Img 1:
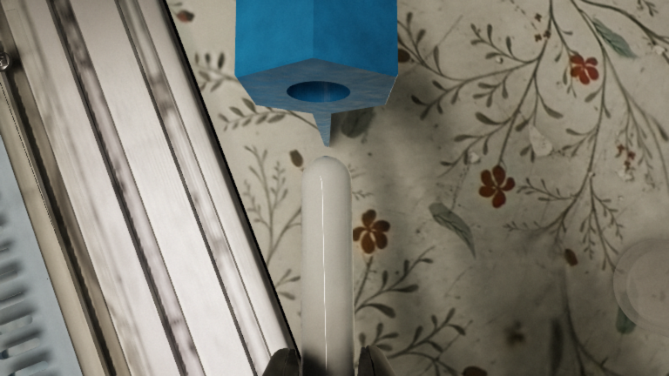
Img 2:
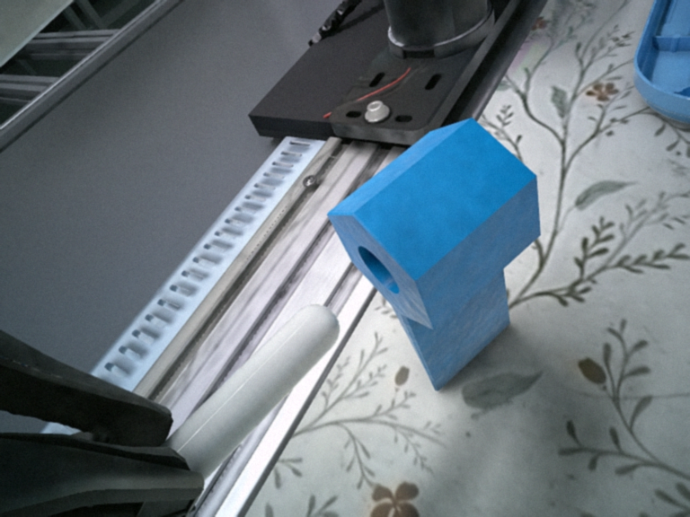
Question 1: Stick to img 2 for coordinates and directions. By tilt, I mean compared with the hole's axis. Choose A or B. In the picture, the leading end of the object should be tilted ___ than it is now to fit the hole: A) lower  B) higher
A
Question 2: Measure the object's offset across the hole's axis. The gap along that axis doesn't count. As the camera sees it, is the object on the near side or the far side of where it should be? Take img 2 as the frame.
the near side
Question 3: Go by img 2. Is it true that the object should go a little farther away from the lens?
Yes
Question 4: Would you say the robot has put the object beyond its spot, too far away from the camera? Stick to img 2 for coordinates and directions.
No
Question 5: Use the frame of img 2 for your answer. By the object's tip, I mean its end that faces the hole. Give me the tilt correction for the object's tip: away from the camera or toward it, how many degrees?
Away from the camera, 6°
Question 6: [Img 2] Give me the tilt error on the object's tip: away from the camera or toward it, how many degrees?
Toward the camera, 6°
